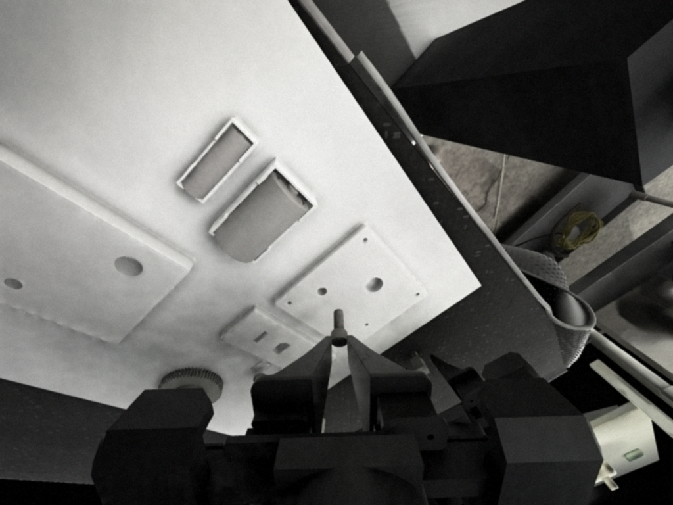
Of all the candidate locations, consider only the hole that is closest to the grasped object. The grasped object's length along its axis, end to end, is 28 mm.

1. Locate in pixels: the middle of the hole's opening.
[322, 291]
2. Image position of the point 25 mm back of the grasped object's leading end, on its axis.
[339, 338]
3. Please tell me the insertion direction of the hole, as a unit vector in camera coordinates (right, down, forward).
[-0.17, -0.52, 0.84]
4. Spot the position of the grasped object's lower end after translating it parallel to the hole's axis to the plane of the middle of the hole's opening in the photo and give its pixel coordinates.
[333, 290]
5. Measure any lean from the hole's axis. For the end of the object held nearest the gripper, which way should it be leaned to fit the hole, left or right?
right
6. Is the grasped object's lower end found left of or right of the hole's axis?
right
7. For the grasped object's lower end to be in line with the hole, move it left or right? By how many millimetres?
left, 10.1 mm
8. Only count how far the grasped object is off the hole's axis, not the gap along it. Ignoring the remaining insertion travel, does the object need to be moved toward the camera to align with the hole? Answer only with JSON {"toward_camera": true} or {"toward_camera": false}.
{"toward_camera": true}
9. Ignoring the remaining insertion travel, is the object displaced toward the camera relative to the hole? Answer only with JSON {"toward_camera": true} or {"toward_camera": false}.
{"toward_camera": false}
